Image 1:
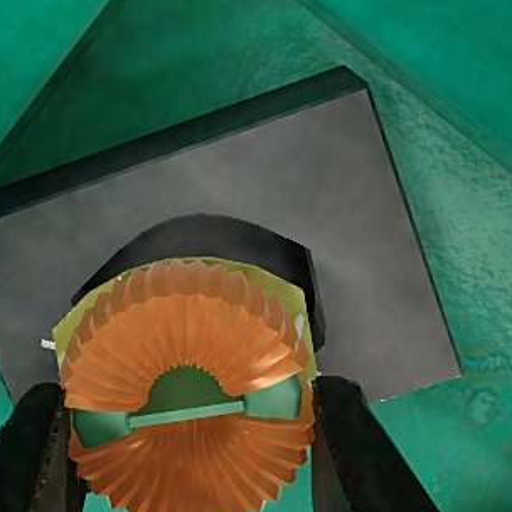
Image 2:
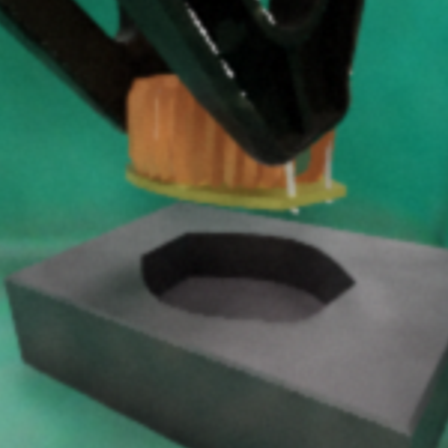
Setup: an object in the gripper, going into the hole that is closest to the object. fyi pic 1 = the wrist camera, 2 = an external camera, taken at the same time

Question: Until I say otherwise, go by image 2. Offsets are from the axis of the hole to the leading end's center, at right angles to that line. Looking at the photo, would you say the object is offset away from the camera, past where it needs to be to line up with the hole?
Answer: Yes
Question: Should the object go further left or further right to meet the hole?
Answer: right
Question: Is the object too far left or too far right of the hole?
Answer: left
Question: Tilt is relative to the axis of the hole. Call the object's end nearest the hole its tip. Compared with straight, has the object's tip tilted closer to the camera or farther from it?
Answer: Closer to the camera.
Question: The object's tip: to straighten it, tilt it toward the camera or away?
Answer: Away, by 5°.
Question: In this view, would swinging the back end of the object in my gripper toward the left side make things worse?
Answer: No
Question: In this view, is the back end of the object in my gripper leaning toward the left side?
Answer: No
